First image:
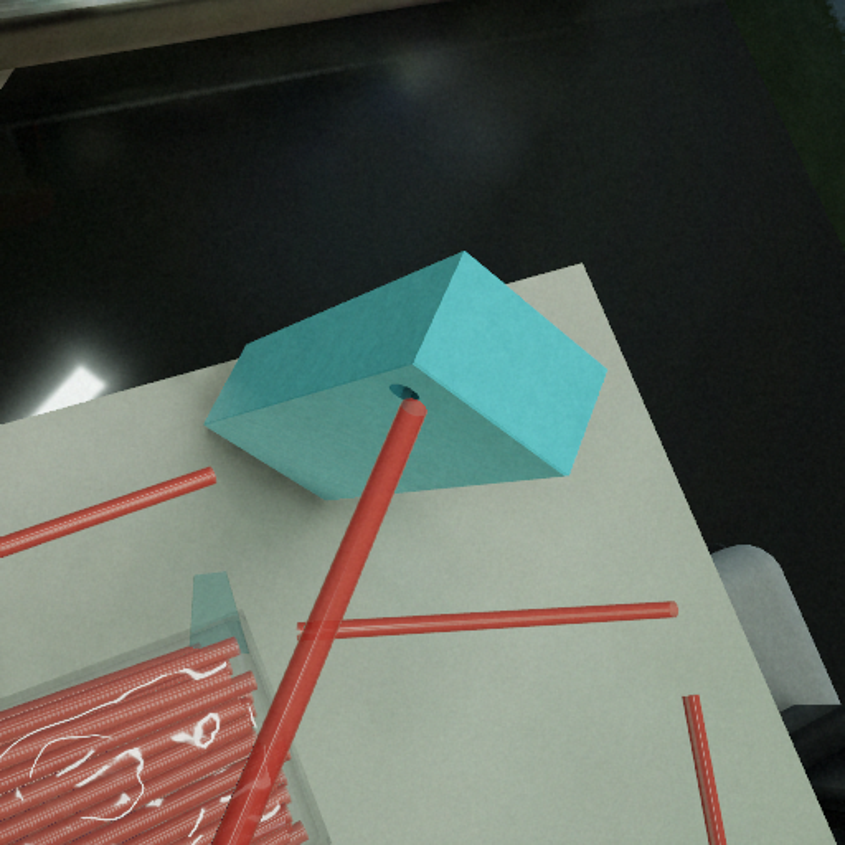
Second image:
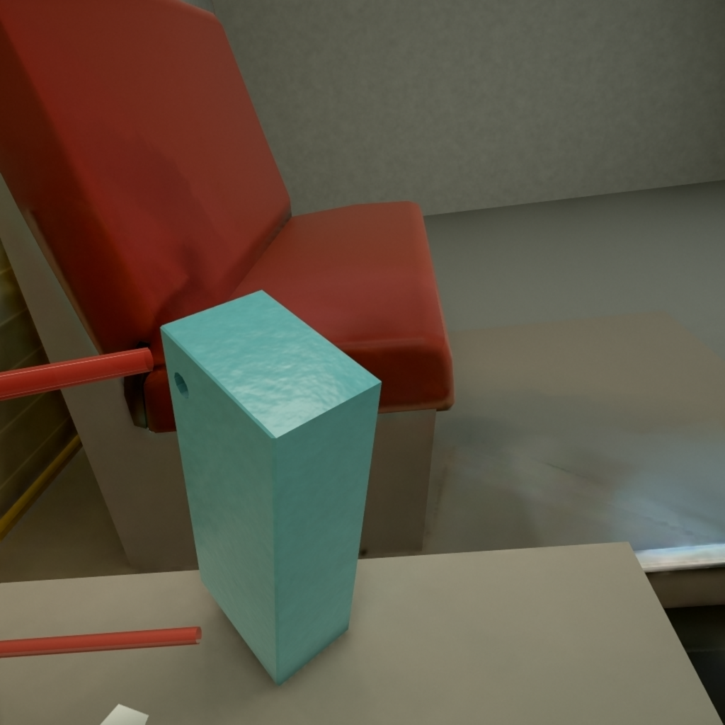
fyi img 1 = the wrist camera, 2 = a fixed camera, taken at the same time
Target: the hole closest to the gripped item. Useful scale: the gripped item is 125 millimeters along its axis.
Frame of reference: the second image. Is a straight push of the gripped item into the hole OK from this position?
Not yet. Tilt the gripped item's tail end 10.6° down in the image and 3.8° away from the camera, pivoting on its leading end. Shift the gripped item 8.3 mm down in the image and 5.2 mm away from the camera. Then slide it straight in.
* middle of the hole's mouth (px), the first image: [404, 392]
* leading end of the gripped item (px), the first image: [414, 407]
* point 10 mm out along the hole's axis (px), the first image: [385, 433]
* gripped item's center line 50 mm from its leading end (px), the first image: [318, 634]
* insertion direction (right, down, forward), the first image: [0.37, -0.85, 0.38]
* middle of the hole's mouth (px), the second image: [181, 385]
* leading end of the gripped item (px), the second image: [148, 359]
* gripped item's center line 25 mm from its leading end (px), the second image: [22, 382]
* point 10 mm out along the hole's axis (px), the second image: [141, 402]
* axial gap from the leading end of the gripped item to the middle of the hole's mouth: 6.0 mm
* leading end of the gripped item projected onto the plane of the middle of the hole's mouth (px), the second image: [173, 349]
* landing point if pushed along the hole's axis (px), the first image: [425, 382]
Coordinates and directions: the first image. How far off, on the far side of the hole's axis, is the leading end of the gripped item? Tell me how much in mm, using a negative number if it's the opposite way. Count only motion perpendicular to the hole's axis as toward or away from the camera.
-9.4
